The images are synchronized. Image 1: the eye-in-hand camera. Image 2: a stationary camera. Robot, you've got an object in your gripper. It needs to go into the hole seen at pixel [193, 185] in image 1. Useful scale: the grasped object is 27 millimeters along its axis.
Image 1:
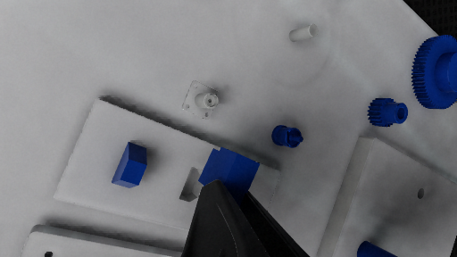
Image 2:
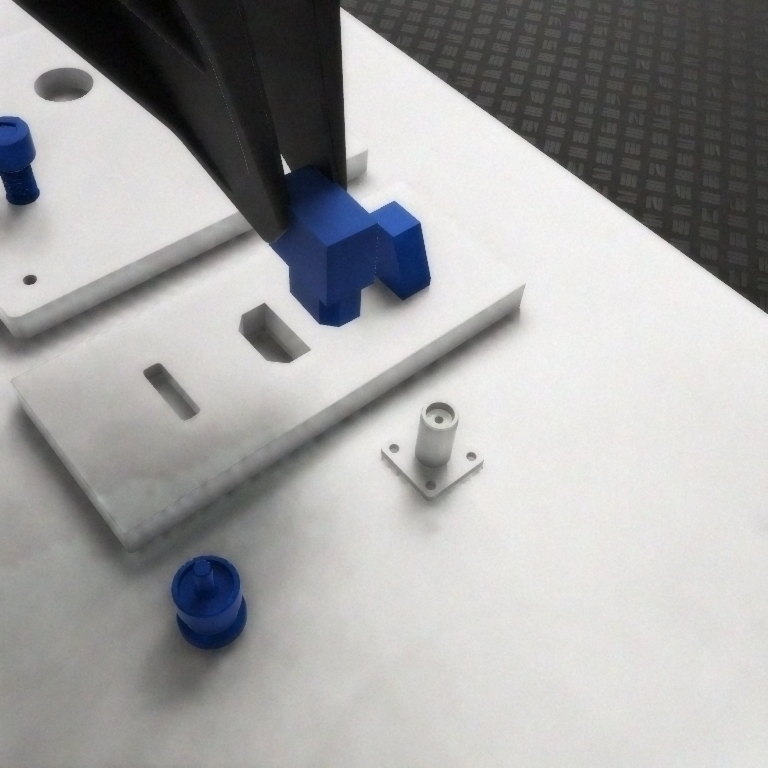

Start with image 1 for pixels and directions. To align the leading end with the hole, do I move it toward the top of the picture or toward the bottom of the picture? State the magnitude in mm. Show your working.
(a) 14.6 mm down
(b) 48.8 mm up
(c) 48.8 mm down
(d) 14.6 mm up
Leading end at (212, 167), hole at (193, 185)
Gap along the axis ≈ 22.1 mm
Pushed straight in, it lands at (197, 158)
Its miss has a component of 26.0 px toward the top of the picture
Scale that way ≈ 1.78 px/mm
Offset = 26.0 / 1.78 = 14.6 mm
Final answer: a
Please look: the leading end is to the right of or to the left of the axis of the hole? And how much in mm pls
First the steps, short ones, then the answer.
Leading end at (212, 167), hole at (193, 185)
Gap along the axis ≈ 22.1 mm
Pushed straight in, it lands at (197, 158)
Its miss has a component of 3.9 px to the right
Scale that way ≈ 1.74 px/mm
Offset = 3.9 / 1.74 = 2.2 mm
Final answer: 2.2 mm right
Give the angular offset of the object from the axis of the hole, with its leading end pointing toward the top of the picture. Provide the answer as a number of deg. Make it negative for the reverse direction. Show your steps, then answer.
Leading end at (212, 167)
20 mm back along its center line: (231, 178)
If it were straight, that would be at (231, 177)
The difference has a component of 0.4 px toward the bottom of the picture
At about 2.32 px/mm, that's 0.4 / 2.32 = 0.2 mm
Its back end leans asin(0.2 / 20) = 1° that way, so its leading end points toward the top of the picture
Final answer: 1
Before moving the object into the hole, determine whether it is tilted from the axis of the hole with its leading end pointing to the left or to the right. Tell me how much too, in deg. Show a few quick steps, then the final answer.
Leading end at (212, 167)
20 mm back along its center line: (231, 178)
If it were straight, that would be at (231, 177)
The difference has a component of 0.0 px to the left
At about 2.15 px/mm, that's 0.0 / 2.15 = 0.0 mm
Its back end leans asin(0.0 / 20) = 0° that way
Final answer: 0°
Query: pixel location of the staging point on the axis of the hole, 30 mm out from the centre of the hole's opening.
(215, 203)
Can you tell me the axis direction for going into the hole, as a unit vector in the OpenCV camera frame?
[-0.43, -0.10, 0.90]
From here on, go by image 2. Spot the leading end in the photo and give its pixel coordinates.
(320, 299)
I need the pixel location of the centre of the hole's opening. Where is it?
(270, 335)
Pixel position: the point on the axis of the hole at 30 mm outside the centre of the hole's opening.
(264, 242)
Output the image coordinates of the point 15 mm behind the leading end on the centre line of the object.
(320, 247)
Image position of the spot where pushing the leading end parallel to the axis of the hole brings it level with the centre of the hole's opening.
(320, 365)
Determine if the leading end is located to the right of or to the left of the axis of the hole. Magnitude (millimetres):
11.5 mm right
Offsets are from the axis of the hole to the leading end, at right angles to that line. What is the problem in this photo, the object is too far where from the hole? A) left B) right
B
